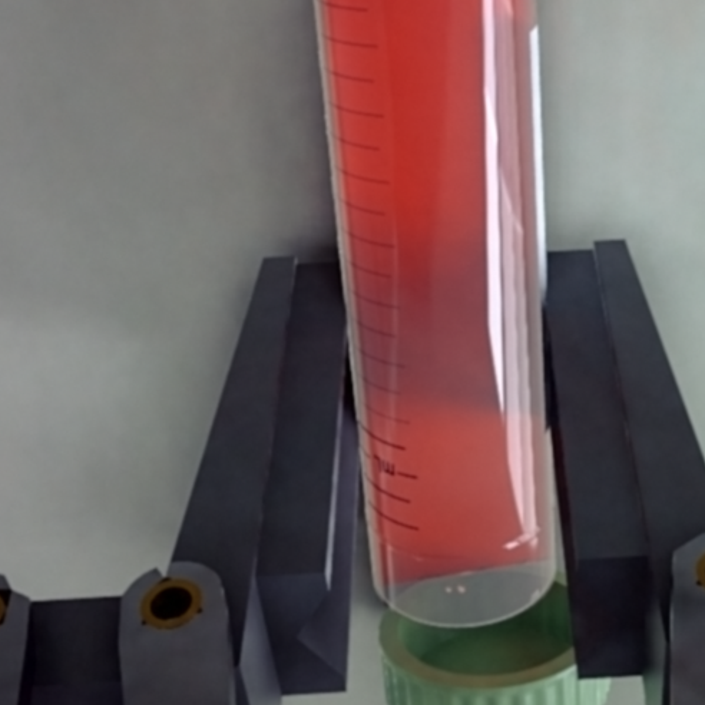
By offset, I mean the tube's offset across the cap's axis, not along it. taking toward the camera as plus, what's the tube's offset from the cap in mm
-4.4 mm
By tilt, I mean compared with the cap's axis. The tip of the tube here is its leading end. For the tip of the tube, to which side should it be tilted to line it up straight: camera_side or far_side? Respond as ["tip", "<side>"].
["tip", "camera_side"]
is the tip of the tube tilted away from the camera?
yes
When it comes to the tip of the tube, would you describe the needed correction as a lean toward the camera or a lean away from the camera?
Toward
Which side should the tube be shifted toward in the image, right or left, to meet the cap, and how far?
Right, 3.6 mm
